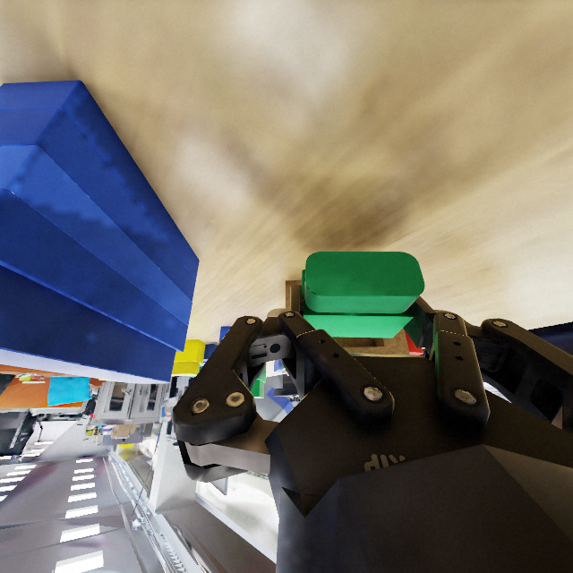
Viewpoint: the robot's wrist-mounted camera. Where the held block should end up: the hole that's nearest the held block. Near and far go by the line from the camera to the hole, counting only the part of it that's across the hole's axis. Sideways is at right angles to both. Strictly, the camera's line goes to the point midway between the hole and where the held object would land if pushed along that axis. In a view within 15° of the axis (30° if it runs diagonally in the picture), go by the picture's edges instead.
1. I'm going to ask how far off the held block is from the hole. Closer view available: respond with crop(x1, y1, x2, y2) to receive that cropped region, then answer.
crop(270, 210, 440, 380)
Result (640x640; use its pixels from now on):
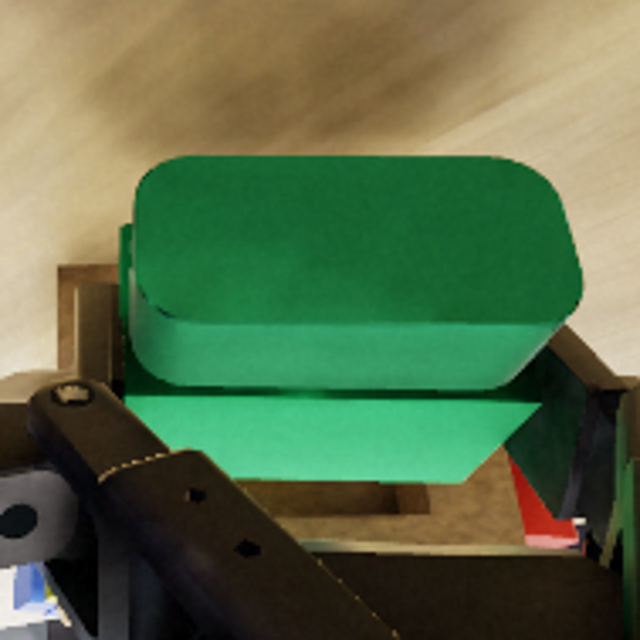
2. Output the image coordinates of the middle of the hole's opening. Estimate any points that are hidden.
[275, 445]
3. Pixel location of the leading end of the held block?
[281, 400]
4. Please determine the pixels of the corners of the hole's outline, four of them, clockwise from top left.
[131, 380], [407, 375], [432, 515], [136, 519]
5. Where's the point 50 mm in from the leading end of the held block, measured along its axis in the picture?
[337, 267]
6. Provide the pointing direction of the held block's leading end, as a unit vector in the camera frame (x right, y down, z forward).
[0.04, 0.50, 0.87]
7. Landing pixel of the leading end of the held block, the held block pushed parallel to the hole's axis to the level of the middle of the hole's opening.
[256, 456]
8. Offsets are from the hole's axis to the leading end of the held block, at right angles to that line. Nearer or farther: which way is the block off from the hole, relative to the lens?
Nearer
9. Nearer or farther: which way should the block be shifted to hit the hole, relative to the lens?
Farther
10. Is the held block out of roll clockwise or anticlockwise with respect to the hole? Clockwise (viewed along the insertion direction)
Clockwise
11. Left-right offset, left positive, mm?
2.8 mm
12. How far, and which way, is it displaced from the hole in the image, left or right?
2.8 mm left
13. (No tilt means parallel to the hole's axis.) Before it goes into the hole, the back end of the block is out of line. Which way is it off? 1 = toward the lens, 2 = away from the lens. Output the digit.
2
